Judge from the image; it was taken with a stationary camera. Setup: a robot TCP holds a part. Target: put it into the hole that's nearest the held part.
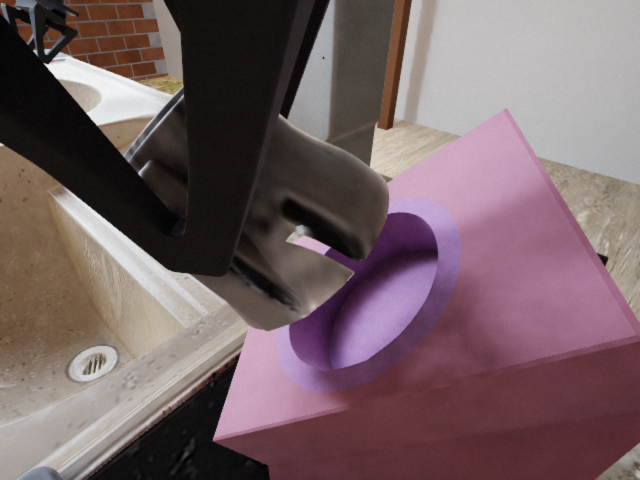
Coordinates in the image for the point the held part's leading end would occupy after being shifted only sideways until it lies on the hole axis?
x=305, y=243
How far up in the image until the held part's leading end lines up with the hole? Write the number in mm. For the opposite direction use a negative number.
0
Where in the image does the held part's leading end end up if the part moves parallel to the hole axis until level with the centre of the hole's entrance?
x=358, y=289
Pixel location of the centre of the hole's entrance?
x=353, y=284
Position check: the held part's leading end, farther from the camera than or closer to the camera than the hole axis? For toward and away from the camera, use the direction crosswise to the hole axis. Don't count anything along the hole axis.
Closer
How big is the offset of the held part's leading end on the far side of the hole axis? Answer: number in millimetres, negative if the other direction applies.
-4
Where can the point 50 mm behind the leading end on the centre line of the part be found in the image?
x=183, y=138
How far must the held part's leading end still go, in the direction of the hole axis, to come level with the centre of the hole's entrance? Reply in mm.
26 mm
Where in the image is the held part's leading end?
x=309, y=247
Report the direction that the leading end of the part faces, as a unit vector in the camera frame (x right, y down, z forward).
[0.67, 0.60, 0.44]
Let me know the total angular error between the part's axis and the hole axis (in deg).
1 degree
